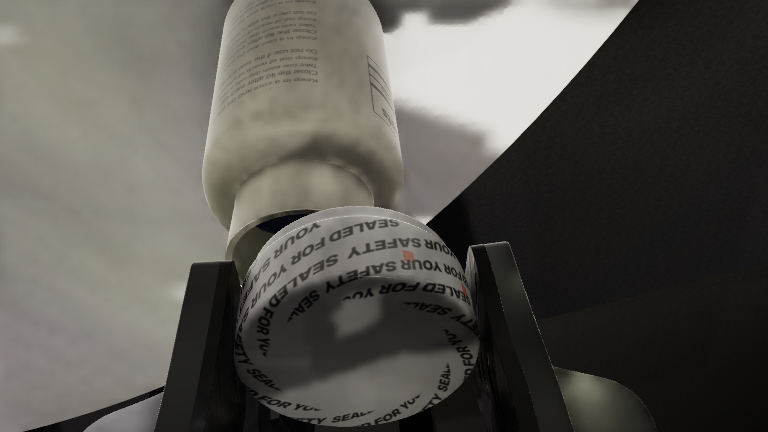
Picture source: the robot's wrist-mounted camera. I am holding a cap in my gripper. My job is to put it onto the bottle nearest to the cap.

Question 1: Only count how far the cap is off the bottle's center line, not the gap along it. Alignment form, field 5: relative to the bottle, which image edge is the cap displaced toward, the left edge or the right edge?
Right edge

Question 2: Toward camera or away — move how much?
11.4 mm away from the camera.

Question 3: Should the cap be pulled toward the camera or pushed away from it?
pushed

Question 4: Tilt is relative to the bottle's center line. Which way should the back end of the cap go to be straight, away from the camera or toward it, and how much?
Away from the camera, 9 degrees.

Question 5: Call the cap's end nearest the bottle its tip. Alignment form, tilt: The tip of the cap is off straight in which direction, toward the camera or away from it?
The tip is off straight by 9° away from the camera.

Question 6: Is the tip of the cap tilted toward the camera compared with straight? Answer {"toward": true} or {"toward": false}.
{"toward": false}
